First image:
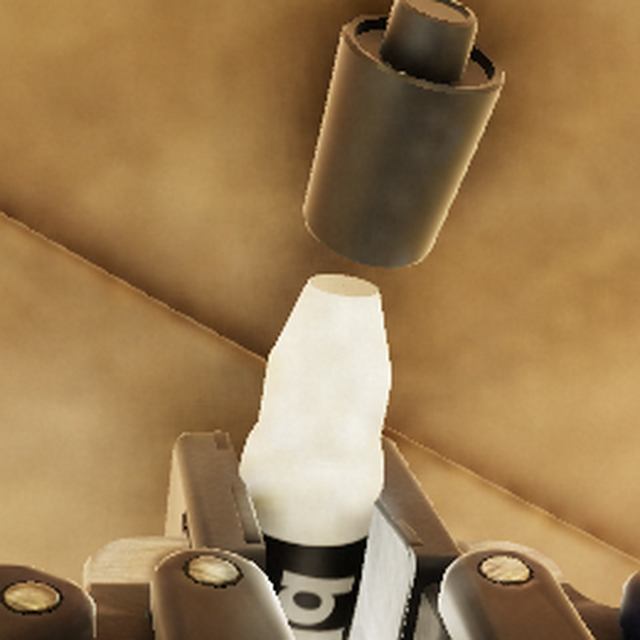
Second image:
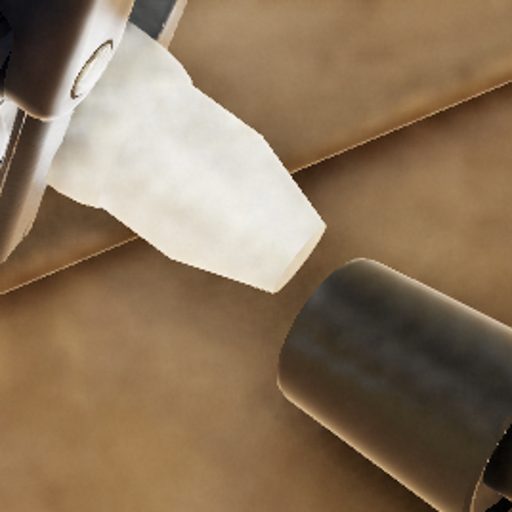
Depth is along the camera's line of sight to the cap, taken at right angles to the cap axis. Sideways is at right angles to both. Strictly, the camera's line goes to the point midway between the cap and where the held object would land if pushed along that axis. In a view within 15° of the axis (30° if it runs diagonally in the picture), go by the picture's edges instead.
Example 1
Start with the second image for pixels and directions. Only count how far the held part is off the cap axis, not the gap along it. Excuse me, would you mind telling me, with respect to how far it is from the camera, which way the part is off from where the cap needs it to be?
Too near the camera
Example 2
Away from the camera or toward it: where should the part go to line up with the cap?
Away from it
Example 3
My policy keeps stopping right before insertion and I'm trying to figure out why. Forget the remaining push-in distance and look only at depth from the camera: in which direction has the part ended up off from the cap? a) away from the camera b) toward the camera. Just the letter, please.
b
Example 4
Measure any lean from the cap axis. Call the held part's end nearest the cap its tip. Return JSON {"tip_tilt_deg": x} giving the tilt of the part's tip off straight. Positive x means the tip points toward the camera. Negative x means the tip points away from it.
{"tip_tilt_deg": -17}
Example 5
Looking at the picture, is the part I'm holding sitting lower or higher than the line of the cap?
higher
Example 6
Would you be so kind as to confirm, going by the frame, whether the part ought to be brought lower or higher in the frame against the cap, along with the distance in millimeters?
Lower, 4.2 mm
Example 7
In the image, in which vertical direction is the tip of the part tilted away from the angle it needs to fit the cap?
Down
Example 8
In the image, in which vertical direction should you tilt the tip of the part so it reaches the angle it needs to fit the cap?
Up
